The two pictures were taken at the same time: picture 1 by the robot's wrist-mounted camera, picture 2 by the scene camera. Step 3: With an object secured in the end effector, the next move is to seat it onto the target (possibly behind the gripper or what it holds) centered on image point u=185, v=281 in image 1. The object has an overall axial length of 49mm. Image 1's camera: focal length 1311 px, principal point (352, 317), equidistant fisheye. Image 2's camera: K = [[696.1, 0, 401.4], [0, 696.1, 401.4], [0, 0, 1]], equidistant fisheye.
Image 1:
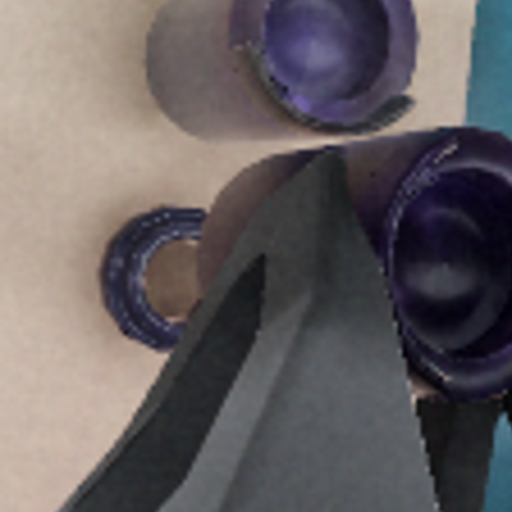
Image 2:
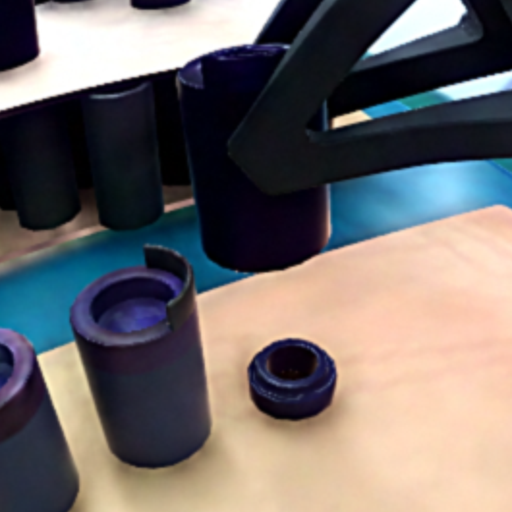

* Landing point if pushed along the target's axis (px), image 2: (270, 364)
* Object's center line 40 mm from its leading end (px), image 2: (251, 77)
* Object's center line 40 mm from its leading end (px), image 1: (457, 264)
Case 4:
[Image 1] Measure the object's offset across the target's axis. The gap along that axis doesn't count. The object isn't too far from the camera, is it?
Yes, it is.
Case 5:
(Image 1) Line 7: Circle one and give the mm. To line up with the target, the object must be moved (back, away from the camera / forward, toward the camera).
Forward, toward the camera, 1.6 mm
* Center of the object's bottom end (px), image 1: (298, 262)
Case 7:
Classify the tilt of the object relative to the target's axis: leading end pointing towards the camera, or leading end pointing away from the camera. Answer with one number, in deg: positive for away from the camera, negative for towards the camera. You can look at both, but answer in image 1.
-2
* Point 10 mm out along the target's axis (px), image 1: (205, 286)
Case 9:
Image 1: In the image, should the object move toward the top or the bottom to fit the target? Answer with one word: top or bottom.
bottom
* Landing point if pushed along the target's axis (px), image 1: (200, 248)
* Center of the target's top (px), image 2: (292, 361)
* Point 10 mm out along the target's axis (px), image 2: (291, 334)
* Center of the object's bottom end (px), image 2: (266, 237)
